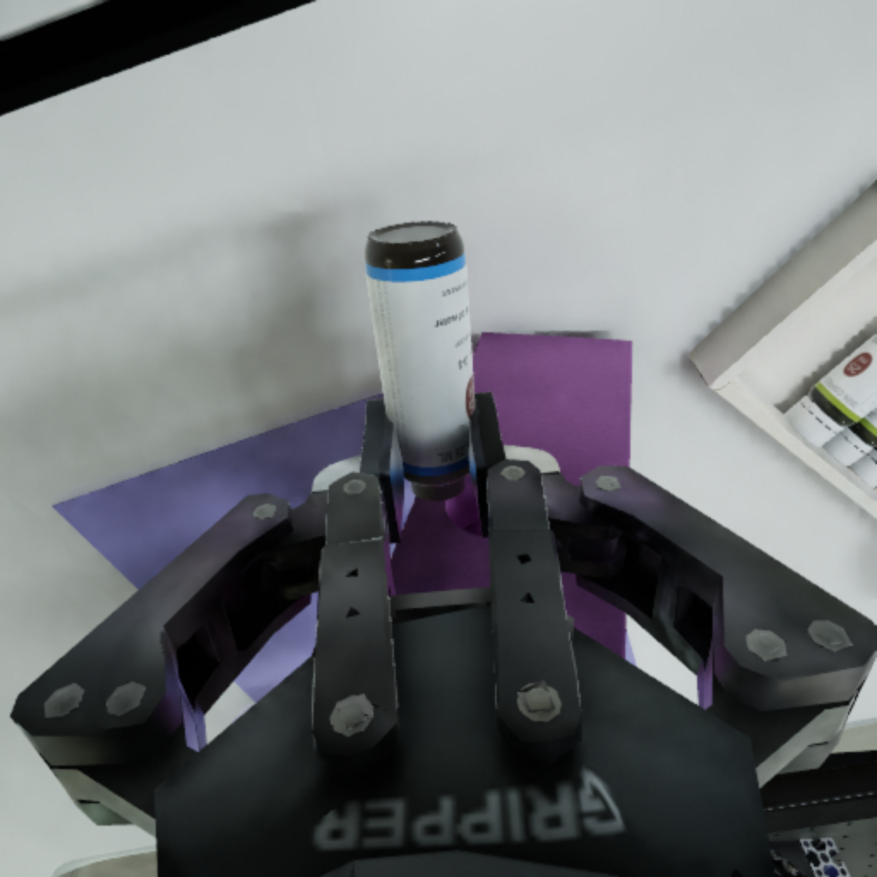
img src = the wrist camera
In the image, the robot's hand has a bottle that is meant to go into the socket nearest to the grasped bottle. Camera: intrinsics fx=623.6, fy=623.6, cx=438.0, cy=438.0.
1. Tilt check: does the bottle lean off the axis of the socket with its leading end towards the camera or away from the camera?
Towards
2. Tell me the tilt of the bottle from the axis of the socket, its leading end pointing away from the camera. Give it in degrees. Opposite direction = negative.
-6
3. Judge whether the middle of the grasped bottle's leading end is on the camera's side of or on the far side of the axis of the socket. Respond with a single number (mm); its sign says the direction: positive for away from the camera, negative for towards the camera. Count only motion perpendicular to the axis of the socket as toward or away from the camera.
-0.9
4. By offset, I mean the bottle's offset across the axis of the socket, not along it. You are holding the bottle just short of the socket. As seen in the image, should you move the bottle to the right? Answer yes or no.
Yes
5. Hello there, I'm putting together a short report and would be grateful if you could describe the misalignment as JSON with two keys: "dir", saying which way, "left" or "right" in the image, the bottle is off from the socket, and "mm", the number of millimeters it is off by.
{"dir": "left", "mm": 15.7}
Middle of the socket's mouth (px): [493, 501]
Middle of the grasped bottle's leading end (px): [438, 484]
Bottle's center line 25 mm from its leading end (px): [430, 408]
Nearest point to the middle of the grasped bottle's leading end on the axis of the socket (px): [492, 479]
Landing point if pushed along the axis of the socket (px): [440, 506]
